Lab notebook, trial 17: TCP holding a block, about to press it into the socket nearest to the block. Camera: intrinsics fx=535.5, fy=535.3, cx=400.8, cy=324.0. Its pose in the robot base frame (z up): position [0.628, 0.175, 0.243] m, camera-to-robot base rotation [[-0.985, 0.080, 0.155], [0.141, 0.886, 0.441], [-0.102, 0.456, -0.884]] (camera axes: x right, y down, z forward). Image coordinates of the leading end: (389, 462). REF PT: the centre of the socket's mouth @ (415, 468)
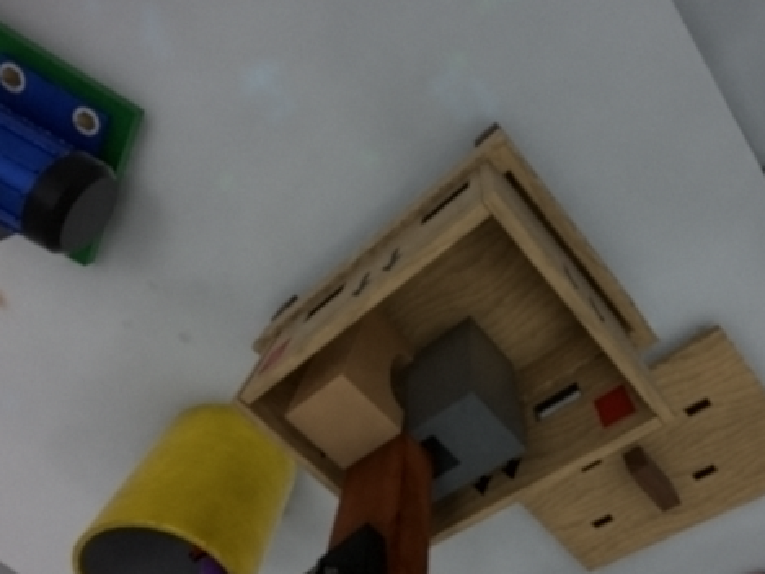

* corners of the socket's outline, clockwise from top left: (370, 473), (432, 434), (462, 463), (399, 499)
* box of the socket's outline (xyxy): [370, 434, 462, 499]
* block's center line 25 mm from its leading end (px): (381, 516)
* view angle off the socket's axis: 42.5°
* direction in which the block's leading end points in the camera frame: [0.08, -0.45, 0.89]
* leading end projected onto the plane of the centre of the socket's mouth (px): (389, 460)
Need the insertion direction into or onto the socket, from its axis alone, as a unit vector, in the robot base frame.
[0.00, 0.00, -1.00]
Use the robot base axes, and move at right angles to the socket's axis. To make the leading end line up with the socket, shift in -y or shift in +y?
+y
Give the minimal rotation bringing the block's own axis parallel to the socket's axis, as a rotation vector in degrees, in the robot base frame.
[-1, 1, 0]
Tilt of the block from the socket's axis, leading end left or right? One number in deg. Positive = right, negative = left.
-1.3
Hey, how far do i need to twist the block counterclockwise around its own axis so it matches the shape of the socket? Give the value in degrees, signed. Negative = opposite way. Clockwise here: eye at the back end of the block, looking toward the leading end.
1.1
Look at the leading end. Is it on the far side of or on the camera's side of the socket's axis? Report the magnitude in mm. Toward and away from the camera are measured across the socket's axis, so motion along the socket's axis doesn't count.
camera's side, 1.8 mm
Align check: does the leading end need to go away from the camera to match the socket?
yes
